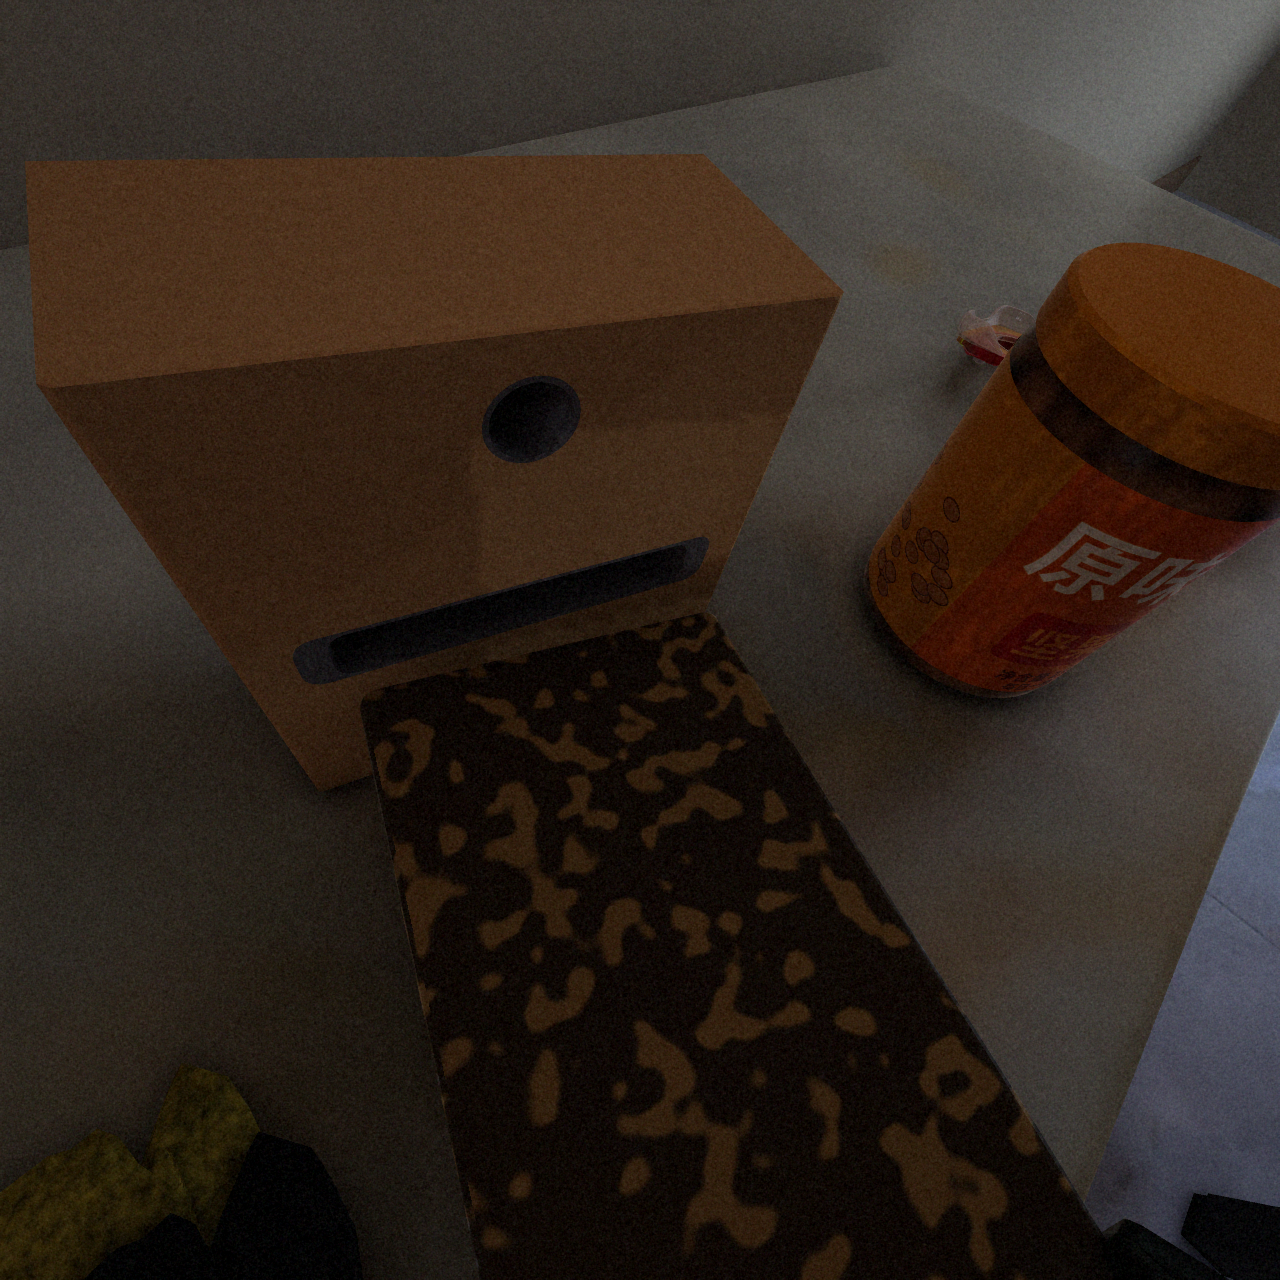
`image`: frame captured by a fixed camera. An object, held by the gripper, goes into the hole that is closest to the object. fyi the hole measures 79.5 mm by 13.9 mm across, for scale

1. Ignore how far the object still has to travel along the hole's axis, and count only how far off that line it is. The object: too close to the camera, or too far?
Too far

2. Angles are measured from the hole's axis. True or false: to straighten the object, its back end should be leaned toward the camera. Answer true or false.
false

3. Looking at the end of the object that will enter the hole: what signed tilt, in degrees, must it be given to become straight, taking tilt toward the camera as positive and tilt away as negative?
5°

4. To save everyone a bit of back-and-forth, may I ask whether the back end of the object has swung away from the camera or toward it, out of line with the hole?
Toward

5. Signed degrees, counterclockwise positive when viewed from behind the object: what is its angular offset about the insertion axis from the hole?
-2

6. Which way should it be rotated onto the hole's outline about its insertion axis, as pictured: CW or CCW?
CCW

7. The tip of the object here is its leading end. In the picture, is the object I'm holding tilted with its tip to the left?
No
